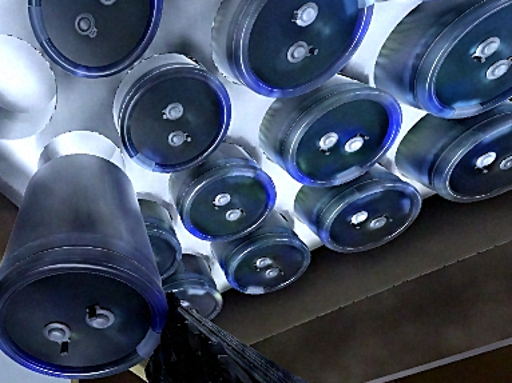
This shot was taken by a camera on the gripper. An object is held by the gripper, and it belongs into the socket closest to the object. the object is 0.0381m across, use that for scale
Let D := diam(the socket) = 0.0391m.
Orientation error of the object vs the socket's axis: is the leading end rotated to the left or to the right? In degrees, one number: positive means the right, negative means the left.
1
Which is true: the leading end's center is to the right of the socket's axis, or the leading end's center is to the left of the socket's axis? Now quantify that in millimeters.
0.3 mm left
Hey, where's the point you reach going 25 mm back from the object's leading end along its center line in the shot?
(79, 250)
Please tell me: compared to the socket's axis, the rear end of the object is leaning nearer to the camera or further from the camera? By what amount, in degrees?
4° nearer
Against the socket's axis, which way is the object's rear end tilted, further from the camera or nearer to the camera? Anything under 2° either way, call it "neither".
Nearer
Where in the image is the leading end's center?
(80, 203)
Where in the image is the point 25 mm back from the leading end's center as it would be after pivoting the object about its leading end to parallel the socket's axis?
(80, 255)
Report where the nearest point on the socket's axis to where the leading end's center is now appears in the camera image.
(81, 218)
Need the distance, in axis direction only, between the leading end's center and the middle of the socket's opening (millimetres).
33.4
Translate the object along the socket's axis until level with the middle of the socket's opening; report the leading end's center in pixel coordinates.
(80, 159)
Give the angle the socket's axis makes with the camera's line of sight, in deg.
29
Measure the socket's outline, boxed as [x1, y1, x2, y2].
[37, 131, 125, 208]
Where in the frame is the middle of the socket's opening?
(81, 172)
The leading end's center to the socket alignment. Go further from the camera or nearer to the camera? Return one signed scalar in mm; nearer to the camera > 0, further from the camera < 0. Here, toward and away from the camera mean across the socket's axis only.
-6.7
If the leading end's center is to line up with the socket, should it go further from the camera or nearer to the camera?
Further
